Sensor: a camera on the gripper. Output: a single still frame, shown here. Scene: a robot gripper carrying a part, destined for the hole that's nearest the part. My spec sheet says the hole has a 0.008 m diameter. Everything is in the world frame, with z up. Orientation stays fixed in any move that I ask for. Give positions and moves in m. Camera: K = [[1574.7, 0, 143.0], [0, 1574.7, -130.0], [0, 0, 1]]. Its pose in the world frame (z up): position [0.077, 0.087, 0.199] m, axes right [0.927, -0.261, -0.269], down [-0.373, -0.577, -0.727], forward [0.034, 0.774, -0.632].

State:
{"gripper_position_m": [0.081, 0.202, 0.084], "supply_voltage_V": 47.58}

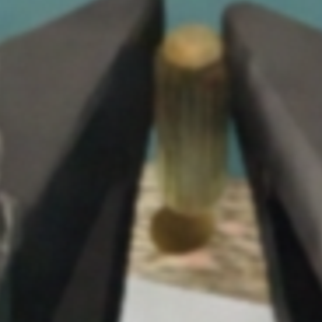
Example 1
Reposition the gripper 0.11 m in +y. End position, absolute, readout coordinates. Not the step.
[0.081, 0.312, 0.084]

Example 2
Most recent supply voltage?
47.58 V

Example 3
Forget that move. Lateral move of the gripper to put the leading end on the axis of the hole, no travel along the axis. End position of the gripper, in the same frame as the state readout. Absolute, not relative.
[0.079, 0.205, 0.084]
